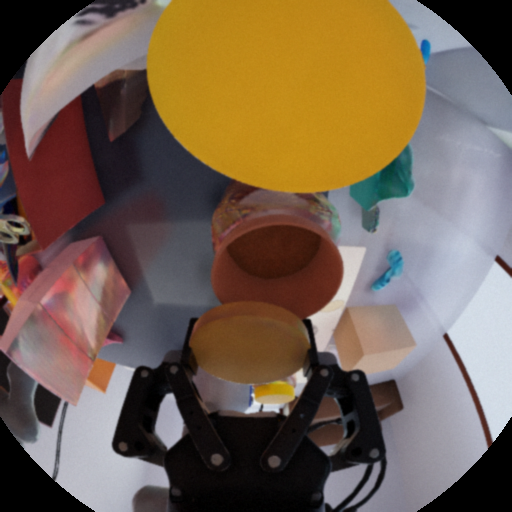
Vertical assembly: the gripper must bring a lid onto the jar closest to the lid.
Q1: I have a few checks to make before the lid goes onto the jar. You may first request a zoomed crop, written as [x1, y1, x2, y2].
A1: [130, 170, 390, 430]
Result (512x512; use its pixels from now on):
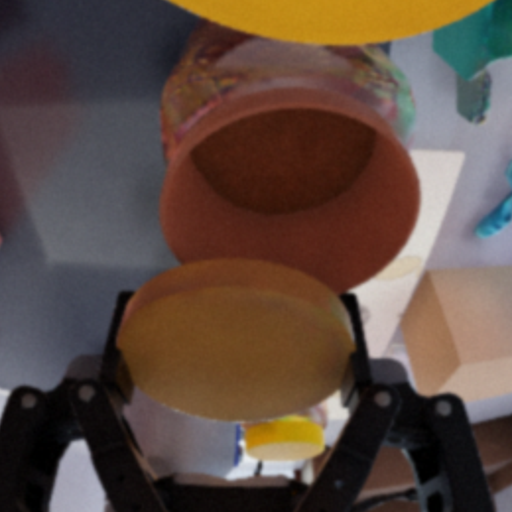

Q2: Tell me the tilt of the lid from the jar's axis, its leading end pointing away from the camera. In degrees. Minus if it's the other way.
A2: 6.5

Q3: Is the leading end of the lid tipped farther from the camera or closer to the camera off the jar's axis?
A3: farther

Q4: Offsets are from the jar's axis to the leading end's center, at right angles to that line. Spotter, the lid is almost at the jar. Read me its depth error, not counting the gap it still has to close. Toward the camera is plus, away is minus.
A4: -47.4 mm

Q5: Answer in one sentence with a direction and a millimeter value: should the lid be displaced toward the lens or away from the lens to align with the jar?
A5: It should be displaced 47.4 mm toward the lens.
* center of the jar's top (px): (292, 224)
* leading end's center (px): (236, 344)
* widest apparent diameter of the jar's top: 263 px
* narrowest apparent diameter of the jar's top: 201 px
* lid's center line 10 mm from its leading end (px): (235, 367)
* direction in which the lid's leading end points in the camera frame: [0.01, -0.47, 0.88]
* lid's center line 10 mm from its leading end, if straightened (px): (235, 369)
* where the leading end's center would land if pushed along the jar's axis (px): (237, 322)
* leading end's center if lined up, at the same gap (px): (294, 248)
